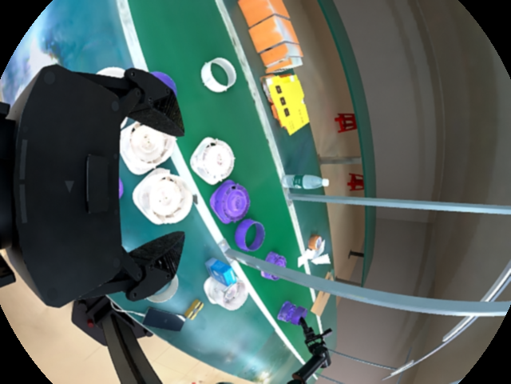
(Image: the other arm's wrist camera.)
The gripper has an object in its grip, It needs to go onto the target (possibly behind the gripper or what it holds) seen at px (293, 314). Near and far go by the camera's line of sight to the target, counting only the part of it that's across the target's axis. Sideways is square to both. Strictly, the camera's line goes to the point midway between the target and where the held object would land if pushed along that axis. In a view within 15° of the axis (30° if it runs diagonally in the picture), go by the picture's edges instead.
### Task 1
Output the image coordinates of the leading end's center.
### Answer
[296, 314]

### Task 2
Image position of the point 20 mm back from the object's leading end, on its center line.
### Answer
[298, 315]

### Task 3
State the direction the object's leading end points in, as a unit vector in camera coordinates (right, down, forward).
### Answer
[-0.76, -0.11, 0.64]

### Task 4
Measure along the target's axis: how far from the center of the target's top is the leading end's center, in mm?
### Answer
Can't tell exactly from this far: about 0 to 129 mm. A closer look would settle it.

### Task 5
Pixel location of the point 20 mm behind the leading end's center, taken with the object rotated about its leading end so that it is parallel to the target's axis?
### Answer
[298, 315]

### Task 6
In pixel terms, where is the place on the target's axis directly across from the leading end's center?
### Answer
[295, 315]

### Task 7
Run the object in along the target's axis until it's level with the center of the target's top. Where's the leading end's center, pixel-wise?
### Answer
[293, 313]
